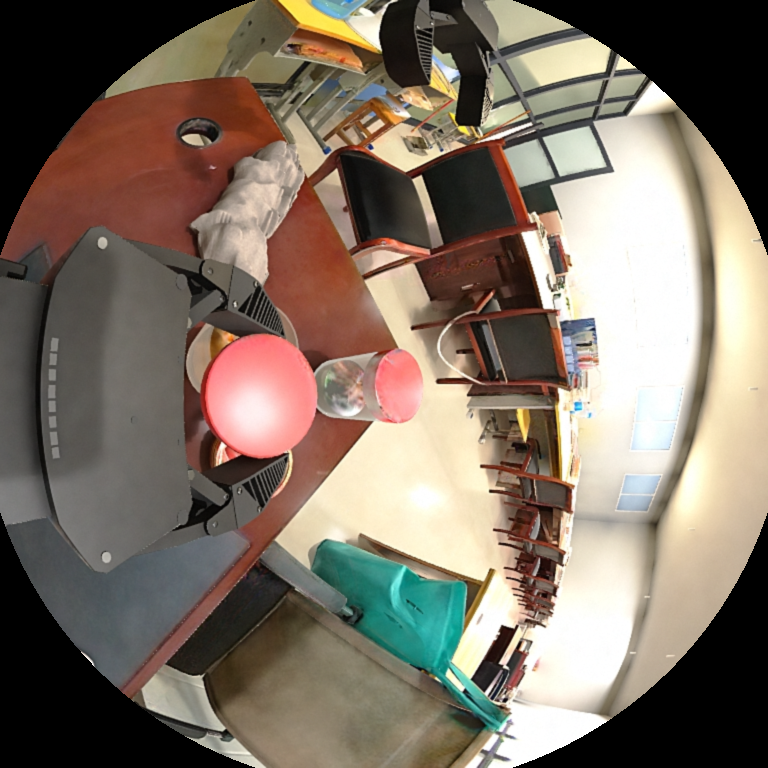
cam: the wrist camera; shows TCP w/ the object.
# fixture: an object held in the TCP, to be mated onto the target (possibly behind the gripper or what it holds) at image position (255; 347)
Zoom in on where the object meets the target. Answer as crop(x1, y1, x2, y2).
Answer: crop(50, 280, 370, 600)
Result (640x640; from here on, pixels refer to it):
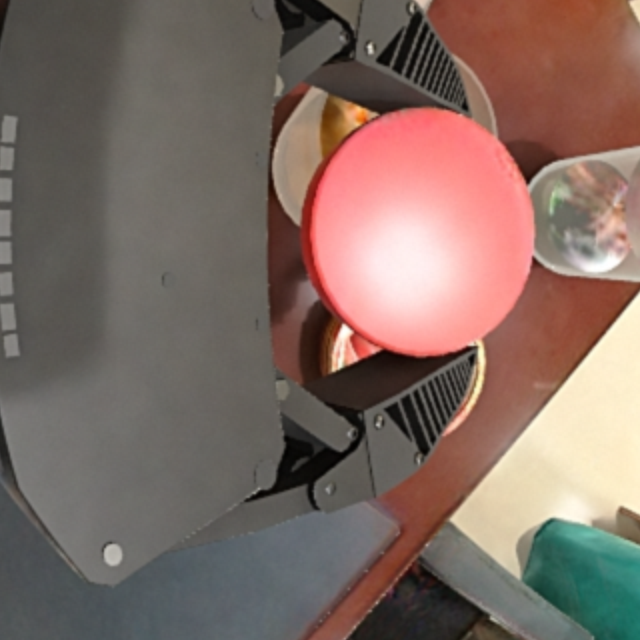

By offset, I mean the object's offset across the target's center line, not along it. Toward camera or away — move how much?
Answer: 7.9 mm away from the camera.

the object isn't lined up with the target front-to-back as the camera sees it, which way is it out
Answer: forward, toward the camera

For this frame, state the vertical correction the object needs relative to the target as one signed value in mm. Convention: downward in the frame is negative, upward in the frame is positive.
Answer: +29.4 mm

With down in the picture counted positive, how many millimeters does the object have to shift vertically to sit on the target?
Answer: -29.4 mm

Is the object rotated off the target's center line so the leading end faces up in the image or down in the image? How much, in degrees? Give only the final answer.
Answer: 0°

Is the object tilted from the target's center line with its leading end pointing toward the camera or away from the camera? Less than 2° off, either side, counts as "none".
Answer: none

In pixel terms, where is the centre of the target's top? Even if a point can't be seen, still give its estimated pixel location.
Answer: [411, 135]

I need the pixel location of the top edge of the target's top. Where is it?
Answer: [395, 38]

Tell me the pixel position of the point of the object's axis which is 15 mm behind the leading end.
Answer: [431, 231]

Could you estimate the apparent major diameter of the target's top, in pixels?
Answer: 199 px

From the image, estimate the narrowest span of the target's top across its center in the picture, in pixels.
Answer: 181 px

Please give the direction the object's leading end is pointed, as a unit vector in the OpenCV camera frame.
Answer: [-0.72, 0.03, 0.69]

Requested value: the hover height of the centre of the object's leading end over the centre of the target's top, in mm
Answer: 4.6 mm

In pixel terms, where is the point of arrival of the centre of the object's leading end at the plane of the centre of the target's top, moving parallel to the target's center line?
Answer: [408, 231]

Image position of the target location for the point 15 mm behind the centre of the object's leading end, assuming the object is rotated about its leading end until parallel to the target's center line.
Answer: [430, 231]
